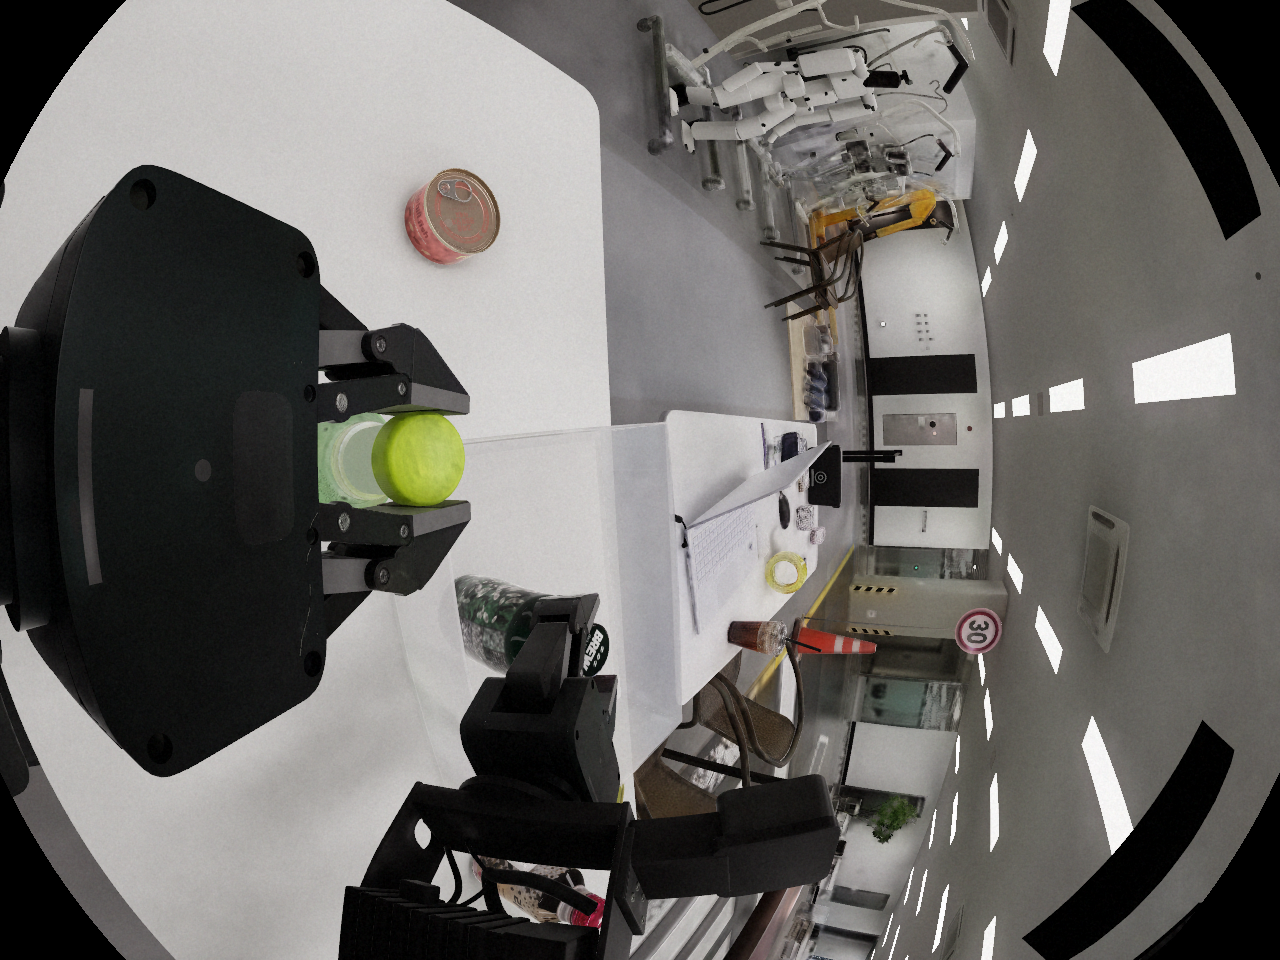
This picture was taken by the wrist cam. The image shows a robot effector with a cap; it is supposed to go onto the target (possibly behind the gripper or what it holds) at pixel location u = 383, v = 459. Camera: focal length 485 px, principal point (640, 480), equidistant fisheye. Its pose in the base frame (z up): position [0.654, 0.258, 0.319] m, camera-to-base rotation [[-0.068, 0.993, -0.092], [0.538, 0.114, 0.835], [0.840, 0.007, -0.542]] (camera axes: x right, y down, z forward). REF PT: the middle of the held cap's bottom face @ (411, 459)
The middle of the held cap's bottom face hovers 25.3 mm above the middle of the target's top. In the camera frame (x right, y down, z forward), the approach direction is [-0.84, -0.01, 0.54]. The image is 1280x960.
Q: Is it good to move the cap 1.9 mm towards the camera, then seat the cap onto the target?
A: No. That move goes the wrong way. Move the cap 1.9 mm away from the camera. Then guide it straight on.
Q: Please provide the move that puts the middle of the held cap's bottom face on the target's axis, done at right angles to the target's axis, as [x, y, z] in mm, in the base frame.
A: [-0.6, 1.9, 0.0]
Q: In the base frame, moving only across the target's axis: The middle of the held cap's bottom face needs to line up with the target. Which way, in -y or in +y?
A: +y
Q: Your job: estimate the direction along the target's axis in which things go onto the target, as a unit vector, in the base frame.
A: [0.00, 0.00, -1.00]
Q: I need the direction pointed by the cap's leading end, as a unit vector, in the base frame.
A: [-0.01, 0.03, -1.00]
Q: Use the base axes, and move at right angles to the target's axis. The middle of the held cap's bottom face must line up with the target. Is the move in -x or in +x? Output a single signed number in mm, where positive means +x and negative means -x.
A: -0.6
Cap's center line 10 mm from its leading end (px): (426, 458)
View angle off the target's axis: 27°
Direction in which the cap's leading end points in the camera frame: [-0.82, -0.02, 0.57]
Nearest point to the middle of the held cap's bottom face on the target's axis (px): (416, 458)
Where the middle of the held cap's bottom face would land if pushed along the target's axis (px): (379, 460)
